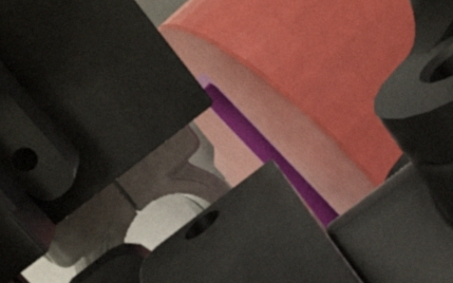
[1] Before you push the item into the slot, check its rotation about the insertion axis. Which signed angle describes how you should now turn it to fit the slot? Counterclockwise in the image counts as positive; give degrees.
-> +14°
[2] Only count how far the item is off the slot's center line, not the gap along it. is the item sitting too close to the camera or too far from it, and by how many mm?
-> too close to the camera, 4.7 mm
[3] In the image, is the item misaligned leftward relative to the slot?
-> Yes
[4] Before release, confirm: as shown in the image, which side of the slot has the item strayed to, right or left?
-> Left
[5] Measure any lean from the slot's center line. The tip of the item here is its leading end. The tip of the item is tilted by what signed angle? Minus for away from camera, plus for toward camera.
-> -10°
